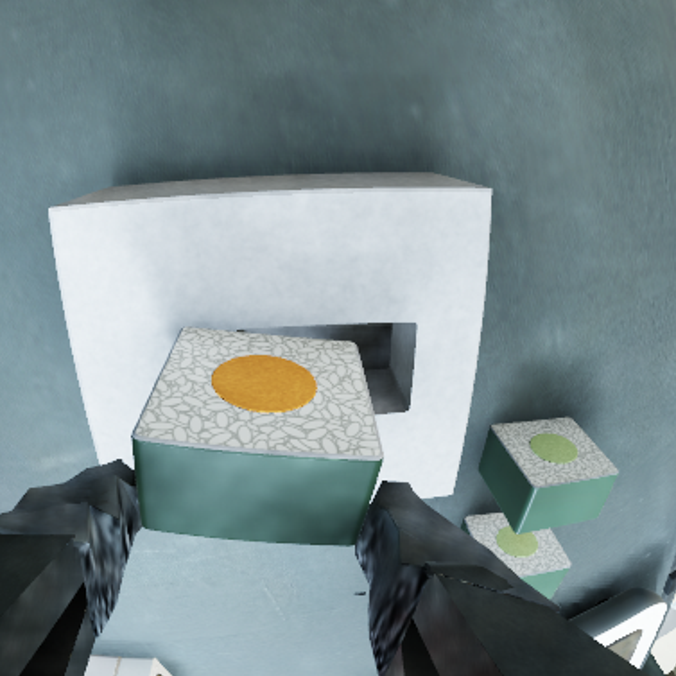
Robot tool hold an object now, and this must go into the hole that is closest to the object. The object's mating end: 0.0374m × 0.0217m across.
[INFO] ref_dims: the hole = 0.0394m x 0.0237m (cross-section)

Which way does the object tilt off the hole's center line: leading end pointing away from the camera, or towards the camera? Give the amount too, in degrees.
Towards, 4 deg
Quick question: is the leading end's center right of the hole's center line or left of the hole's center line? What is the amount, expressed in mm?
Left, 13.8 mm
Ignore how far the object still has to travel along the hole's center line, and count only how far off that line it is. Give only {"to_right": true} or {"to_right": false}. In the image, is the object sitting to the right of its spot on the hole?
{"to_right": false}
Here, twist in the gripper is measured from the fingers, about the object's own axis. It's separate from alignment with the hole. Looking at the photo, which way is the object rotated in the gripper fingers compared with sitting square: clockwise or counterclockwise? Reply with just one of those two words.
counterclockwise
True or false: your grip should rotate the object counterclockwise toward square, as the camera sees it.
False
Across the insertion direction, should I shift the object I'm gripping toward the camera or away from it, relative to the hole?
I should shift it away from the camera.
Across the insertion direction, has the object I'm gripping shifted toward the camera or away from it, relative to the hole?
It has shifted toward the camera.
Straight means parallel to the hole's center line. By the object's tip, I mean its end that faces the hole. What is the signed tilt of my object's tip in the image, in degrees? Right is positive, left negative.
2°
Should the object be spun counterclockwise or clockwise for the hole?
Counterclockwise
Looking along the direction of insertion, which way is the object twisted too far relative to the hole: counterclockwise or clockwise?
clockwise
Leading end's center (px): [265, 375]
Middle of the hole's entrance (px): [328, 374]
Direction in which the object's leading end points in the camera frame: [0.05, -0.37, 0.93]
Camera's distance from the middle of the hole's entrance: 10.7 cm
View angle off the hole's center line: 29 deg
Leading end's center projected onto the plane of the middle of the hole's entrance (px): [265, 373]
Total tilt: 4 deg
